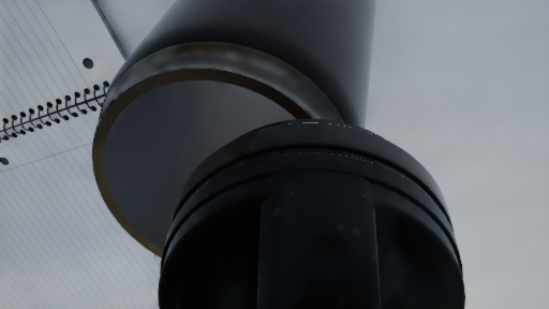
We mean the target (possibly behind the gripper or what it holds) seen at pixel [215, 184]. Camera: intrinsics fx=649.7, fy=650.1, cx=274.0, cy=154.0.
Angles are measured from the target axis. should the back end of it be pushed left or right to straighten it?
left
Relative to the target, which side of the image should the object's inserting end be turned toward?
Right
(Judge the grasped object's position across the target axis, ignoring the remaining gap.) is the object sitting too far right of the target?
yes
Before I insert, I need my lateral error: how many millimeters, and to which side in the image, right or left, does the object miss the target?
29.9 mm, right
